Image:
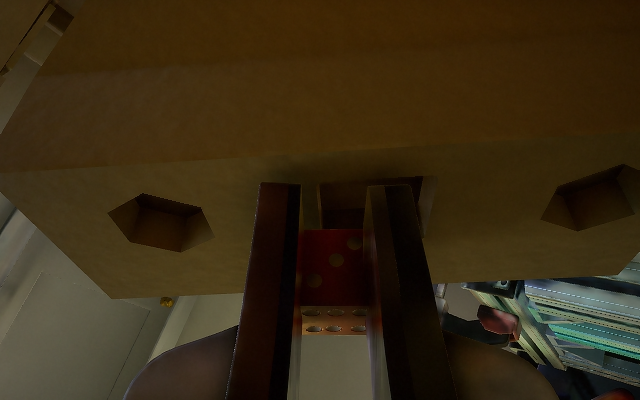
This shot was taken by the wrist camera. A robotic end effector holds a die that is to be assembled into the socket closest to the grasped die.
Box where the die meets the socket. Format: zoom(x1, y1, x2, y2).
zoom(260, 80, 580, 400)
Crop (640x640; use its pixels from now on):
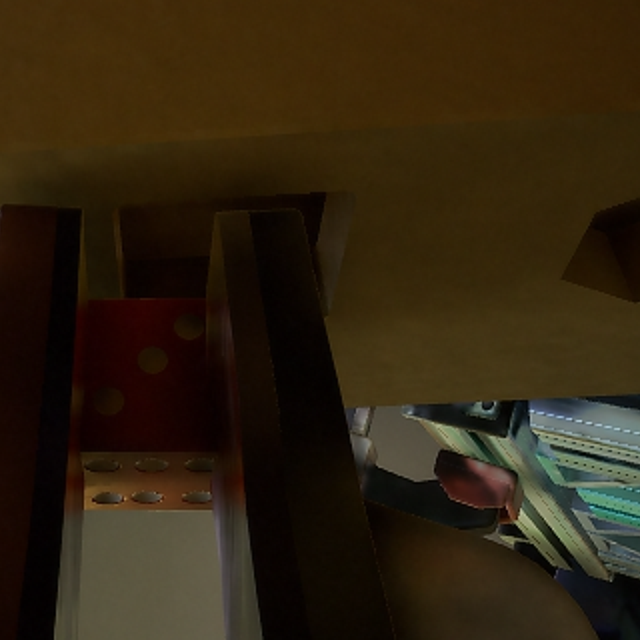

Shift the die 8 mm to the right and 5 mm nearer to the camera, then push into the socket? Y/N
No. Roll the die 2° anticlockwise, as seen from its rear end. Then make that move, and push it straight in.
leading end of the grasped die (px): (146, 336)
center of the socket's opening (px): (229, 267)
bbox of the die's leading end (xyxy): [61, 294, 230, 372]
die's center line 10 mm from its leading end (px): (146, 435)
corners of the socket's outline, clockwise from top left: (106, 205), (357, 190), (332, 319), (125, 330)
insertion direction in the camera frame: [-0.01, -0.80, 0.61]
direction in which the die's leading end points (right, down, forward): [0.02, -0.80, 0.60]
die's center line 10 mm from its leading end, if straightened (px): (150, 434)
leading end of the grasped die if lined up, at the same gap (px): (232, 300)
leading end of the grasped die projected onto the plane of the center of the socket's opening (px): (145, 303)
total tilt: 2°
